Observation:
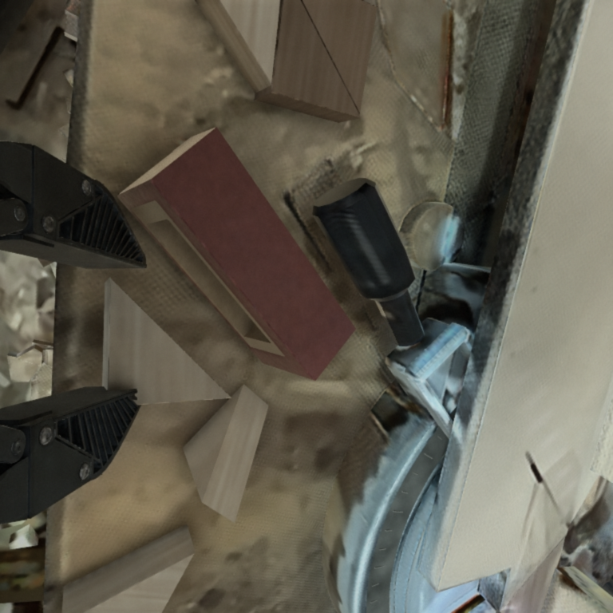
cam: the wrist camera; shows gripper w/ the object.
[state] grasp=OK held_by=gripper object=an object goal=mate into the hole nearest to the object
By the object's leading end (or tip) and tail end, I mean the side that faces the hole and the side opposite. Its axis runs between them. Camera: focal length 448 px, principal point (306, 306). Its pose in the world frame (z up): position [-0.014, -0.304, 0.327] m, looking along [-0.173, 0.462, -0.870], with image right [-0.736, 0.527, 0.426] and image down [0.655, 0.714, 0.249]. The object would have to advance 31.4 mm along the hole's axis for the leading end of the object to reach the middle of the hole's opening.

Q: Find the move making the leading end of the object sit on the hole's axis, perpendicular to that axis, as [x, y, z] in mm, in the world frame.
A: [0.7, -3.2, -2.8]

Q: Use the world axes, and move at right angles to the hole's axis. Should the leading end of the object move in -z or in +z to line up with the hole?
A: -z

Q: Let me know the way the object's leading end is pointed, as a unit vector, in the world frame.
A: [-0.97, 0.01, -0.23]

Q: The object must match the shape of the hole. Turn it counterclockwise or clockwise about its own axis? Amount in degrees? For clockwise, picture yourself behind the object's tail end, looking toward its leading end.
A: clockwise, 10°

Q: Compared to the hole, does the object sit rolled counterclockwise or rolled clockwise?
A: counterclockwise

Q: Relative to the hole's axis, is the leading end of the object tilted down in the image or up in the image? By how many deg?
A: down, 1°

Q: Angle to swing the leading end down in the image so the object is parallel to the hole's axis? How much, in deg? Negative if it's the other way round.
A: -1

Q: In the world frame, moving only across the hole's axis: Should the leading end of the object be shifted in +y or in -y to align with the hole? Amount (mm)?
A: -y, 3.2 mm

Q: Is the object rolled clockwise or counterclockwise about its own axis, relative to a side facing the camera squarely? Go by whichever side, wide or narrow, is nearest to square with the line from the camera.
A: clockwise

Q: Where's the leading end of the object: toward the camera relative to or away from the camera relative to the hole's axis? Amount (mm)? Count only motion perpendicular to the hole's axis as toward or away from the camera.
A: toward, 1.7 mm
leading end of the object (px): (168, 340)
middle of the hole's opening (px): (210, 285)
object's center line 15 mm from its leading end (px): (142, 365)
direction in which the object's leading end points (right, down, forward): [0.62, -0.69, 0.38]
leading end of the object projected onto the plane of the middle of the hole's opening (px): (217, 291)
